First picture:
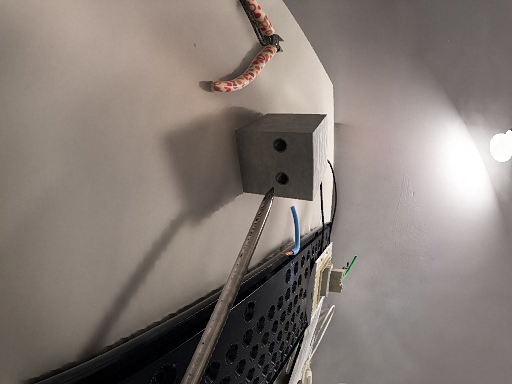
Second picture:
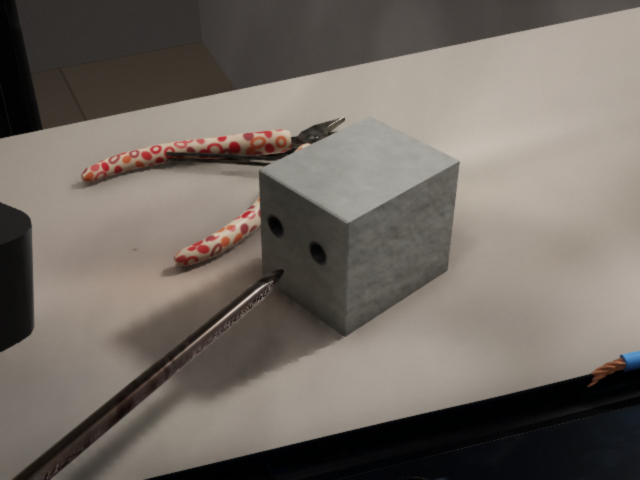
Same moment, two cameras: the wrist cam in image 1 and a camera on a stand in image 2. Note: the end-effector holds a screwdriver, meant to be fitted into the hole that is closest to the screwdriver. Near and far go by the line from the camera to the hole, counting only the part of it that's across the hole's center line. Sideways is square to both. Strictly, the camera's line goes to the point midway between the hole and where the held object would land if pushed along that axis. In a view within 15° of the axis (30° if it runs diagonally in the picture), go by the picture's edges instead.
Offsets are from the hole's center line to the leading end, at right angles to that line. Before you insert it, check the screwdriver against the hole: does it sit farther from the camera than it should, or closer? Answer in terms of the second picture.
Farther
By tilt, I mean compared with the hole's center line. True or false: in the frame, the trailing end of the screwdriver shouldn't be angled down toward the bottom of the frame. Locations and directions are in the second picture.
True
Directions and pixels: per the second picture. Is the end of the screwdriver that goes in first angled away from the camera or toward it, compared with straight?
away
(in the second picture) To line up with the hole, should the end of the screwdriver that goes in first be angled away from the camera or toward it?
toward
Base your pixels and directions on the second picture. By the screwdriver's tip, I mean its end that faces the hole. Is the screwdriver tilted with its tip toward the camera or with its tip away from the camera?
It's tilted 12.0° with its tip away from the camera.
